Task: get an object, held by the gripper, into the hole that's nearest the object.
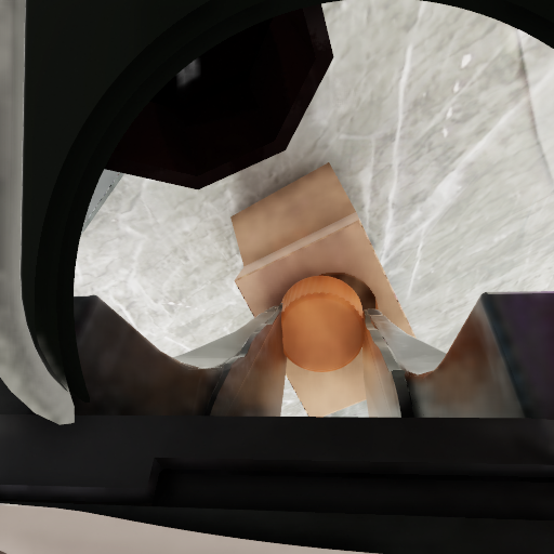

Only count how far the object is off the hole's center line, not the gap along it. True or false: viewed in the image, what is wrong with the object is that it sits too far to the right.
False

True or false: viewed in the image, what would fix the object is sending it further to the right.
True

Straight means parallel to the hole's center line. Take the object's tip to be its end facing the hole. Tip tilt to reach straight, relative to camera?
4° away from the camera.
